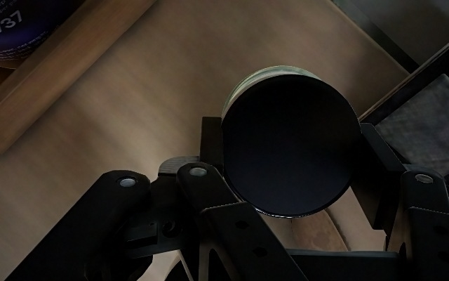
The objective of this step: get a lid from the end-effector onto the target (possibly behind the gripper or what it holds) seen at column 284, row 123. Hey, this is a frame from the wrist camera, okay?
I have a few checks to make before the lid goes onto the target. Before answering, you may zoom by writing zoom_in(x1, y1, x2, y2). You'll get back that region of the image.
zoom_in(179, 0, 449, 270)
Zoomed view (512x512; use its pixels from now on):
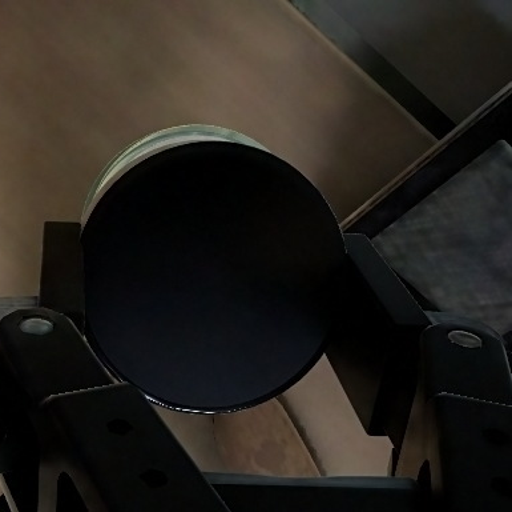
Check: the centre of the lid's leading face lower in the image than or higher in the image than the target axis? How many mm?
lower, 7.9 mm
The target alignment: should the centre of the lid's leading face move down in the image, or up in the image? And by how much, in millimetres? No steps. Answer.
up, 7.9 mm
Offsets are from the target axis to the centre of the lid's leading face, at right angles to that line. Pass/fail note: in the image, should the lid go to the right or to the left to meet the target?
To the right
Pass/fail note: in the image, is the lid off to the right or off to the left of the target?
Off to the left
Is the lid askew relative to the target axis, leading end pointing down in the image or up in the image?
up
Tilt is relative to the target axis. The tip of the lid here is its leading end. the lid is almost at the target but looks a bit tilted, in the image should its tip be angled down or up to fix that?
its tip should be angled down.
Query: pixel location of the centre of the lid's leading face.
(201, 271)
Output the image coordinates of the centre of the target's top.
(199, 234)
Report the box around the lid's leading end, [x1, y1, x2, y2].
[70, 139, 330, 398]
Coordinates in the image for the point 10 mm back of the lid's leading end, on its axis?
(209, 279)
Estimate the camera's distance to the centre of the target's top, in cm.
17.7 cm
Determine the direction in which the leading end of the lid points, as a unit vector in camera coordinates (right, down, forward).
[-0.03, -0.14, 0.99]
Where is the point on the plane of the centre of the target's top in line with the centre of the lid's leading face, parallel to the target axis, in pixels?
(195, 273)
